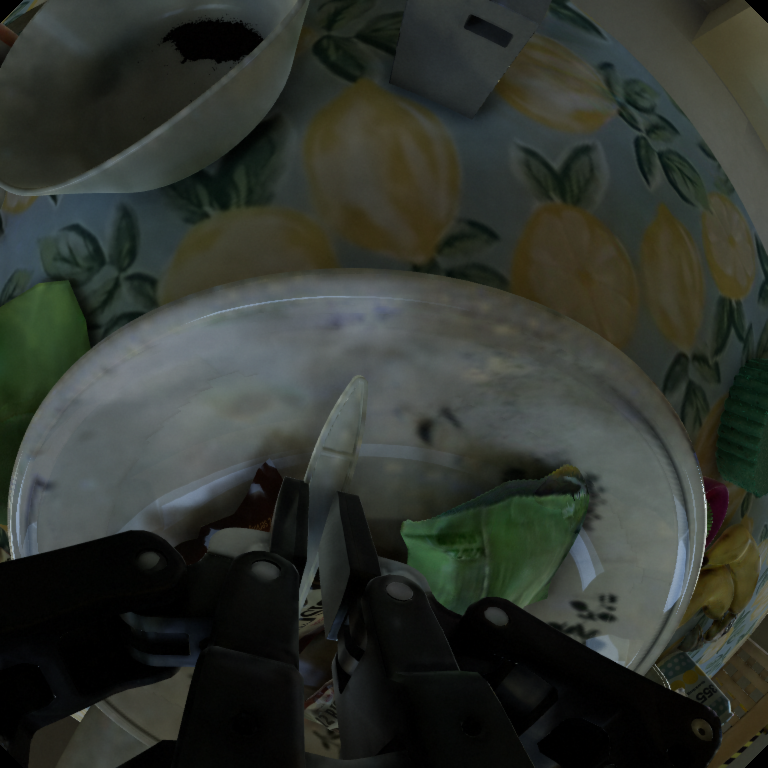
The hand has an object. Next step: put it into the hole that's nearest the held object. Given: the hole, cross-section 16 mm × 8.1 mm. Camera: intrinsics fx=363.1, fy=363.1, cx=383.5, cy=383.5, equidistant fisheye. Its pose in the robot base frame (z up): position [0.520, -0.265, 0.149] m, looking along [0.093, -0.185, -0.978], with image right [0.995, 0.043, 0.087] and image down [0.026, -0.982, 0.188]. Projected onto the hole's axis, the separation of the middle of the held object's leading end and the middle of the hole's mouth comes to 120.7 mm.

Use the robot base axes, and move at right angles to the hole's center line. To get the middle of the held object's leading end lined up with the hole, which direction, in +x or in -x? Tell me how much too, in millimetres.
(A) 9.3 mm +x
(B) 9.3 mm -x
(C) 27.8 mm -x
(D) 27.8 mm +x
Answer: B

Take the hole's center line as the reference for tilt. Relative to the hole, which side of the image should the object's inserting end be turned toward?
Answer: Right

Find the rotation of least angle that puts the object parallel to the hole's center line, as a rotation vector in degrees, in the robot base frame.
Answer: [2, -1, -4]

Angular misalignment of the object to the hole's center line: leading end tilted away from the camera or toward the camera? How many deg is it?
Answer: away, 2°

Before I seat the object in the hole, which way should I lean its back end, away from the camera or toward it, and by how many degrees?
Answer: Away from the camera, by 2 degrees.

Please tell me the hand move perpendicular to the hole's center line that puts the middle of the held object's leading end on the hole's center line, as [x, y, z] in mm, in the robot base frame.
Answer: [-9.3, 3.6, -1.4]

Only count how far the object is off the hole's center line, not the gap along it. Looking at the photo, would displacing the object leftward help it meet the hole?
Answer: Yes

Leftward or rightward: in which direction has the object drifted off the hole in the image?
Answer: Rightward

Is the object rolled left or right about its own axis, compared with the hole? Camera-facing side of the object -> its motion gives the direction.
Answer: right

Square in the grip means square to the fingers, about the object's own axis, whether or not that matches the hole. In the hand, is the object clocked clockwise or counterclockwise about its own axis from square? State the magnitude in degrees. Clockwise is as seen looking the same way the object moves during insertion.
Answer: clockwise, 6°

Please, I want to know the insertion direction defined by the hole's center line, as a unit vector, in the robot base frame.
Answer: [0.37, 0.93, 0.00]

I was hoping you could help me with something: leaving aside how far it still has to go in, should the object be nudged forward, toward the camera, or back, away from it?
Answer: back

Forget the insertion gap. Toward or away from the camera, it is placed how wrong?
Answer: Too much toward the camera
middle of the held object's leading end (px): (362, 376)
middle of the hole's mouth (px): (488, 31)
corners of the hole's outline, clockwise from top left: (469, 13), (514, 35), (505, 48), (462, 27)
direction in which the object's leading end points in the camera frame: [0.33, -0.94, -0.12]
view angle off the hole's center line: 41°
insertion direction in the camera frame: [0.40, -0.90, -0.14]
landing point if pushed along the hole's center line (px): (516, 42)
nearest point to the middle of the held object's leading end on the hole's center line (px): (326, 360)
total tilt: 5°
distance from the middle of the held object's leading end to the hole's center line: 10.0 mm
